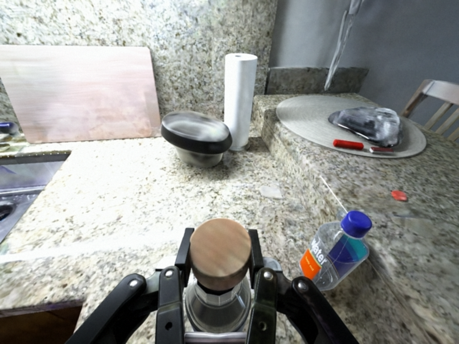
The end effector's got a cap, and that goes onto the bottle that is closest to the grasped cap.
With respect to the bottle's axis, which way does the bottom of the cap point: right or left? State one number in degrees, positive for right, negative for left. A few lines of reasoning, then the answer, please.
Bottom at (220,258)
20 mm back along its center line: (220,245)
If it were straight, that would be at (220,245)
The difference has a component of 0.1 px left
At about 1.36 px/mm, that's 0.1 / 1.36 = 0.1 mm
Its upper end leans asin(0.1 / 20) = 0° that way
Answer: 0

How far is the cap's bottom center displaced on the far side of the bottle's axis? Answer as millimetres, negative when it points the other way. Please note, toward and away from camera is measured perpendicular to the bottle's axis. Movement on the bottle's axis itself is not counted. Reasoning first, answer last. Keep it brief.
Bottom at (220,258), bottle at (217,269)
Gap along the axis ≈ 6.8 mm
Pushed straight on, it lands at (220,261)
Its miss has a component of 6.9 px away from the camera
Scale that way ≈ 1.26 px/mm
Offset = 6.9 / 1.26 = 5.5 mm
Answer: 5.5
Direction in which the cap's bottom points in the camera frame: [-0.03, 0.75, 0.66]
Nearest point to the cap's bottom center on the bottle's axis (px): (217,265)
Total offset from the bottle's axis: 6.0 mm
